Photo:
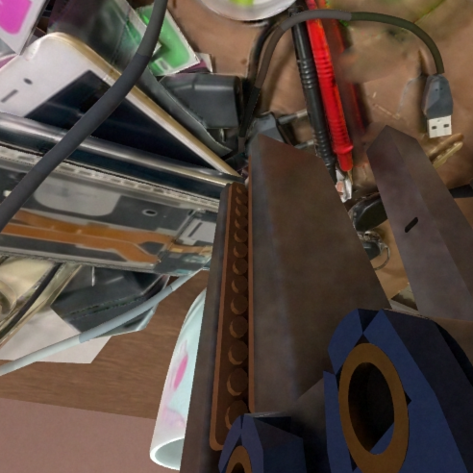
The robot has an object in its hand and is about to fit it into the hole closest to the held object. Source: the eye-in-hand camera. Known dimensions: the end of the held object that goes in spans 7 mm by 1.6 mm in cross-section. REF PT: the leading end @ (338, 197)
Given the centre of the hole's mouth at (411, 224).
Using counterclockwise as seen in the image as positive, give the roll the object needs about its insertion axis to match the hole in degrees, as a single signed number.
9.2
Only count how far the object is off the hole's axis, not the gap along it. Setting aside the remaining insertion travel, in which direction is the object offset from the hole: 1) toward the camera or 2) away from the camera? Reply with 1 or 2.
1
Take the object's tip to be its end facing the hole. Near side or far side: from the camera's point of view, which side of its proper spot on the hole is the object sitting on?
Near side
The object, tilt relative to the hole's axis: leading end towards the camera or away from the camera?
away
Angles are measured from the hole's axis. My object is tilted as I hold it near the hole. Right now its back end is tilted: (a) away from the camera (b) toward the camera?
b
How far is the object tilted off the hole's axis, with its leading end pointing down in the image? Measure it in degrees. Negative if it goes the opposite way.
-7.9
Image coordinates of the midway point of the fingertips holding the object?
(273, 183)
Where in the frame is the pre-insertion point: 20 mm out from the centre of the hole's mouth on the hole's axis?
(367, 208)
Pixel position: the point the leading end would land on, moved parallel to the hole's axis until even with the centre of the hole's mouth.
(416, 226)
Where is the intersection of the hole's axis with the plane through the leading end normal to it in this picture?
(335, 196)
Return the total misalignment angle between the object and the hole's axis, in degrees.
13.2 deg
